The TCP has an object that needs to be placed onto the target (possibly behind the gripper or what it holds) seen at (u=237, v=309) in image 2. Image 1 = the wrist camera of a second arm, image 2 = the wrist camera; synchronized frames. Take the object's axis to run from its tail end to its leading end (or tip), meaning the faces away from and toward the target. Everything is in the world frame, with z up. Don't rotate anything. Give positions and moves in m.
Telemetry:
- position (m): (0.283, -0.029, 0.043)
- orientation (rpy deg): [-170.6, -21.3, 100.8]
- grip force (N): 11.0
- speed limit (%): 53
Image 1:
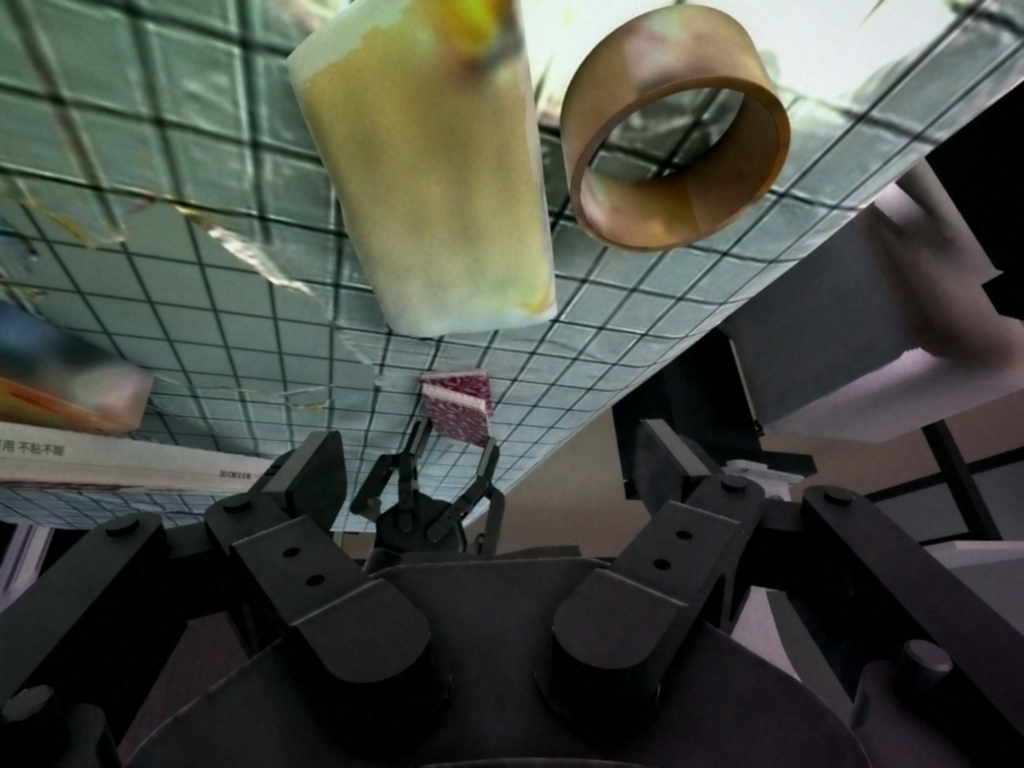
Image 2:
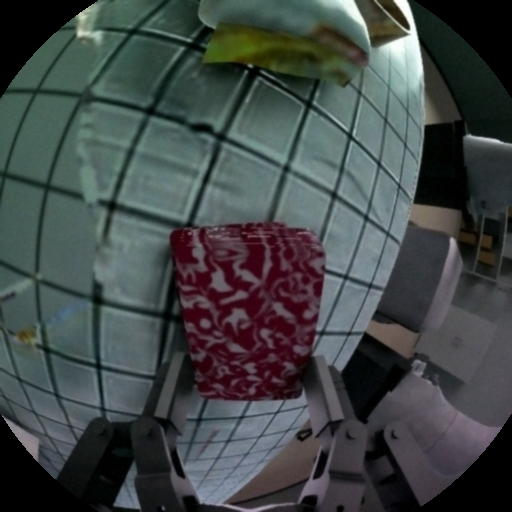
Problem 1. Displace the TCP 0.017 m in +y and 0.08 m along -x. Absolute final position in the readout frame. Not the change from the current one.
(0.203, -0.012, 0.043)
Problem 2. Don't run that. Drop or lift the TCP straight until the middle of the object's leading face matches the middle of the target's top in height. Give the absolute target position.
(0.283, -0.029, 0.029)
